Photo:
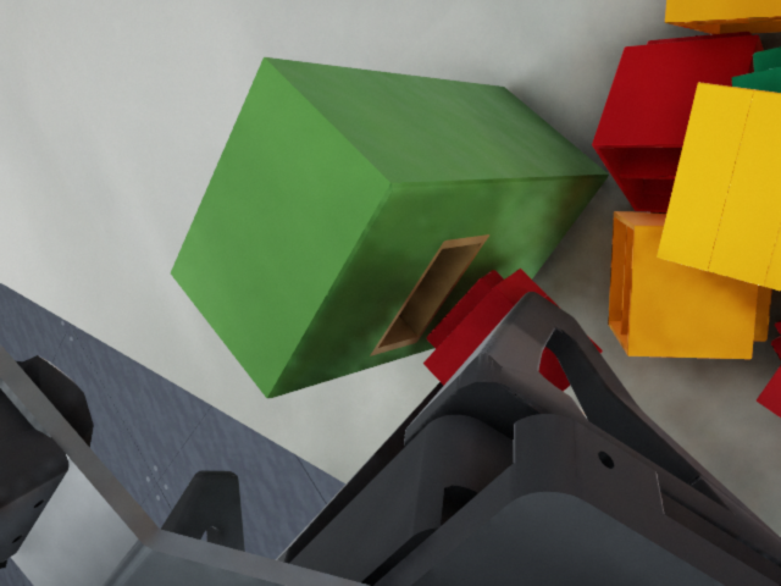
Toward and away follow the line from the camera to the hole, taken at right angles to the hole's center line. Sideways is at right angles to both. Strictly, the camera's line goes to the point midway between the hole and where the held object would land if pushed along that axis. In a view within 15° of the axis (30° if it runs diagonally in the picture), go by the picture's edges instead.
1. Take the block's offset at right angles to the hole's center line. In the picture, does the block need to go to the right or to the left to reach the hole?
It needs to go to the left.

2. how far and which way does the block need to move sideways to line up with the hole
4.0 mm left

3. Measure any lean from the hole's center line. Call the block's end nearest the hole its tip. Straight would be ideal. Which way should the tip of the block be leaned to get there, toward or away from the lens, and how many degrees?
Away from the lens, 14°

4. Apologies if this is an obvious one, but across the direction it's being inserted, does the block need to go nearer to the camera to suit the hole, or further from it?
nearer

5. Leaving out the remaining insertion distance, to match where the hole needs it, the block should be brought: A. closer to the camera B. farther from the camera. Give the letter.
A

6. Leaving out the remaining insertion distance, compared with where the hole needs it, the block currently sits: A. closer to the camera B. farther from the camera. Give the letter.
B
